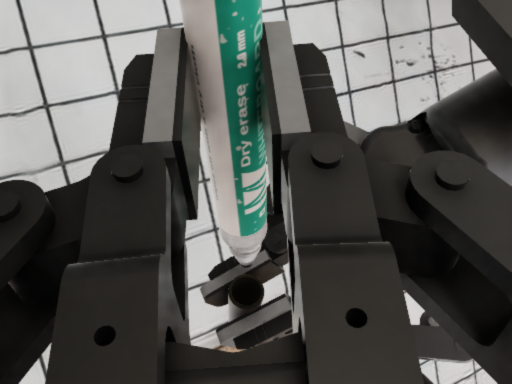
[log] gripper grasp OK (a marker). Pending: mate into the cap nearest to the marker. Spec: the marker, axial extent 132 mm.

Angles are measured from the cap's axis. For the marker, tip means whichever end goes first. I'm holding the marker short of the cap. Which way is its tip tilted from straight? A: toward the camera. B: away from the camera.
A

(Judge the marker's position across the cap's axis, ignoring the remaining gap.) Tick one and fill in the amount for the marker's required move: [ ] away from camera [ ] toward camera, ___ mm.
Away from camera, 4.7 mm

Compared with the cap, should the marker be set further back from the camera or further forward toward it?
Further back

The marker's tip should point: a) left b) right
a

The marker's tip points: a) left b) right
b

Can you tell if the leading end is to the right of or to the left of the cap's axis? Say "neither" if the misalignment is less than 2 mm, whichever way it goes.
neither

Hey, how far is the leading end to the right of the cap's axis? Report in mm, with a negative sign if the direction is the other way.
-1.1

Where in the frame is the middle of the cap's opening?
(246, 290)

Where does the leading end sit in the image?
(247, 267)

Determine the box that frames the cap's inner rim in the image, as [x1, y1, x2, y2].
[231, 277, 261, 305]

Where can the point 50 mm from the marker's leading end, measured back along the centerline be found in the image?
(239, 191)

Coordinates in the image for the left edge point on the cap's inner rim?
(231, 288)

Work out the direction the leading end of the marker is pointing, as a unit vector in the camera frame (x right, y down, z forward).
[0.03, 0.56, 0.83]

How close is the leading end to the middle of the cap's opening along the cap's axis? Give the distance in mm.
37.9 mm

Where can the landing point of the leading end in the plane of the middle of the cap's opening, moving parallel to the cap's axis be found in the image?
(242, 300)

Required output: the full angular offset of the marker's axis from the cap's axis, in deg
6.8°
